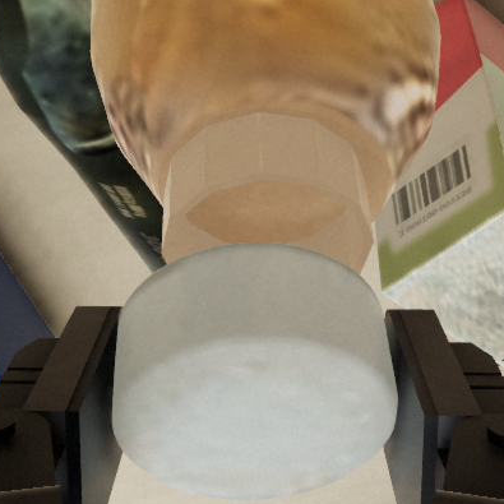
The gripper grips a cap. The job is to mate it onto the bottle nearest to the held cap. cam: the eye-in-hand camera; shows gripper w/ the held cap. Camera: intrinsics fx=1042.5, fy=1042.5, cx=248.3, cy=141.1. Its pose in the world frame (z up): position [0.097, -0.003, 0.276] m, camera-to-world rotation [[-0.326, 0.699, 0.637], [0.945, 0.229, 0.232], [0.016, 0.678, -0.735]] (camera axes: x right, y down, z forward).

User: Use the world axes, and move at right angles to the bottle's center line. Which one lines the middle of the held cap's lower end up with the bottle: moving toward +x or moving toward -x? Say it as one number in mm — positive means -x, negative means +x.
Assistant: 1

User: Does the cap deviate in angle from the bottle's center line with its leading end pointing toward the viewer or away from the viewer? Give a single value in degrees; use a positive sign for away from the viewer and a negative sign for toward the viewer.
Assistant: 1

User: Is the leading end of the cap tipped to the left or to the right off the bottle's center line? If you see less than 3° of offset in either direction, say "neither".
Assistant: neither

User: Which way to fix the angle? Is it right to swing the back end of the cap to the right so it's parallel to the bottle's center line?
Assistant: no

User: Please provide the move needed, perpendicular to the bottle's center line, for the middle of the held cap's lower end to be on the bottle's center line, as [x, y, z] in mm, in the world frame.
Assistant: [-1.4, 2.7, 0.0]

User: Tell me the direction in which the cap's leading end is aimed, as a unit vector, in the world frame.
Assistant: [0.03, -0.02, -1.00]

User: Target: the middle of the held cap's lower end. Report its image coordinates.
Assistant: (250, 329)

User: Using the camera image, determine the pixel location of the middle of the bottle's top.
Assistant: (267, 248)

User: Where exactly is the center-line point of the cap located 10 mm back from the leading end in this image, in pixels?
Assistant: (253, 387)

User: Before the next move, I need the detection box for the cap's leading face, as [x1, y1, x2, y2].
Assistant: [118, 239, 382, 406]

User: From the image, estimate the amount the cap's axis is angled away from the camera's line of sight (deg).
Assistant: 52

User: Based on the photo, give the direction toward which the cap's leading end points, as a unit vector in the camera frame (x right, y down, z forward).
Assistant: [-0.05, -0.66, 0.75]

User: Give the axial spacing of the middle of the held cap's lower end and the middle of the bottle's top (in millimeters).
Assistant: 15

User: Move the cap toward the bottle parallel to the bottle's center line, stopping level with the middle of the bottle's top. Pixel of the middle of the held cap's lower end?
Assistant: (248, 250)

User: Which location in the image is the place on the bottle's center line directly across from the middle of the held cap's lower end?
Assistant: (270, 327)
